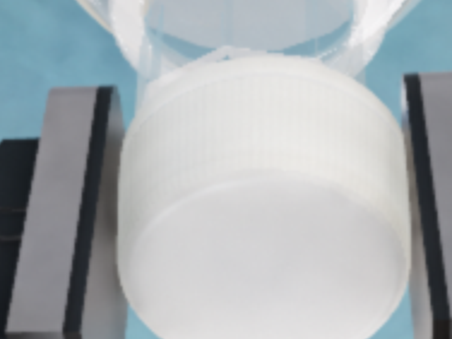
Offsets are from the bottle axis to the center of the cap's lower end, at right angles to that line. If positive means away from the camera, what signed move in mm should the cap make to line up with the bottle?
-2.6 mm
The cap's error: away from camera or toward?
Away from the camera.
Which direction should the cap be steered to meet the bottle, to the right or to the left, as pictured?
It should be steered to the left.
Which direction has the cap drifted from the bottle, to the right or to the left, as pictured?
It has drifted to the right.
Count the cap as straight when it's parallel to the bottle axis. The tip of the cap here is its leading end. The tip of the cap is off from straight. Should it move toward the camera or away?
toward
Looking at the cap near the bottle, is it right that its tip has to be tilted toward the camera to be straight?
Yes
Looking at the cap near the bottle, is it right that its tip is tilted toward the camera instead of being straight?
No
